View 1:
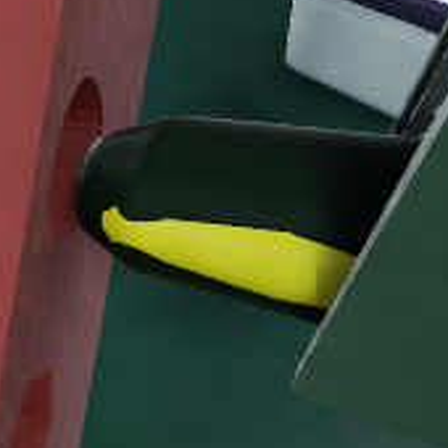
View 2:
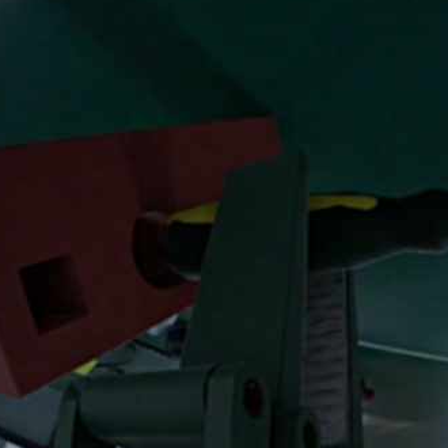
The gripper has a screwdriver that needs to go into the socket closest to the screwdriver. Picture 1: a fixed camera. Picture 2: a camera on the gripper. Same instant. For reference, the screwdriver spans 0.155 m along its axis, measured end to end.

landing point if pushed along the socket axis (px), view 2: [165, 245]
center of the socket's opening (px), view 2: [161, 250]
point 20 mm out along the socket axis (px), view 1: [233, 181]
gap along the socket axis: 1 mm
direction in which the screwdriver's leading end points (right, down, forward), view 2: [-0.90, 0.14, 0.42]
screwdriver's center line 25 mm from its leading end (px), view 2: [231, 240]
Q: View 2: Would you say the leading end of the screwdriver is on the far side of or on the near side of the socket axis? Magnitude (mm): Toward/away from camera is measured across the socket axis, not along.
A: far side, 2 mm
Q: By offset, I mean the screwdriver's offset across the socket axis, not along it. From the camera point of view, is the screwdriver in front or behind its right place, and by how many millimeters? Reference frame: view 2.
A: Behind, 2 mm
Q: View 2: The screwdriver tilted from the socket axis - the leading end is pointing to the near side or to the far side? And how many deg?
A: near side, 4.0°
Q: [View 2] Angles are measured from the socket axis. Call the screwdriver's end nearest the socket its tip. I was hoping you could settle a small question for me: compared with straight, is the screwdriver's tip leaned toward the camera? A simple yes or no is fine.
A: Yes
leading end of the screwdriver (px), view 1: [83, 180]
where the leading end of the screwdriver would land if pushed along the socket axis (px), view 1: [76, 179]
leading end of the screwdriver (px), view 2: [167, 244]
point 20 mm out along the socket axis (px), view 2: [207, 243]
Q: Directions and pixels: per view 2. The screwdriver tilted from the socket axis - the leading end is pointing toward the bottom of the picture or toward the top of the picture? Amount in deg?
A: up, 4.8°
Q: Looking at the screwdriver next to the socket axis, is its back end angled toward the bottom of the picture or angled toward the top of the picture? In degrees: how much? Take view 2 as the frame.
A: down, 4.8°
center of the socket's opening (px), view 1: [77, 162]
